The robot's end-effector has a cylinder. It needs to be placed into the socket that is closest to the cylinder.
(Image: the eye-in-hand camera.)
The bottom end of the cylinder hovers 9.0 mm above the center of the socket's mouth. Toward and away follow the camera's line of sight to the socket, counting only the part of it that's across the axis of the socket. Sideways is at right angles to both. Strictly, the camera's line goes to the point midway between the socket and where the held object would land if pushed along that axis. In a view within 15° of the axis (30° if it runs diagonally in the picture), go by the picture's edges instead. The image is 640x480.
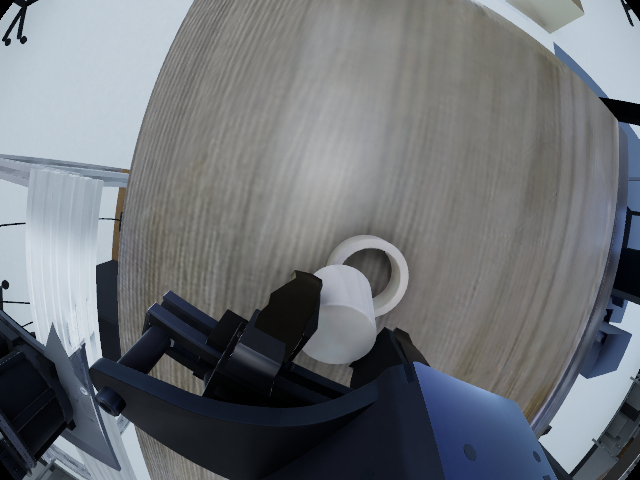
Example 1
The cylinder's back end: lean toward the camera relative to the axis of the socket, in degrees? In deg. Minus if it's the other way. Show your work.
Leading end at [338, 293]
30 mm back along its center line: [335, 337]
If it were straight, that would be at [349, 322]
The difference has a component of 7.3 px away from the camera
At about 2.52 px/mm, that's 7.3 / 2.52 = 2.9 mm
Its back end leans asin(2.9 / 30) = 6° that way, so its leading end points toward the camera
Answer: -6
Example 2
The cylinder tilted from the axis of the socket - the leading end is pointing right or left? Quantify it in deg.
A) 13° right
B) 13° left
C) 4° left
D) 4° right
A
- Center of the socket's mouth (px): [369, 280]
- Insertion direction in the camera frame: [-0.06, -0.14, 0.99]
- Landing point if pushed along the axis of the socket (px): [336, 287]
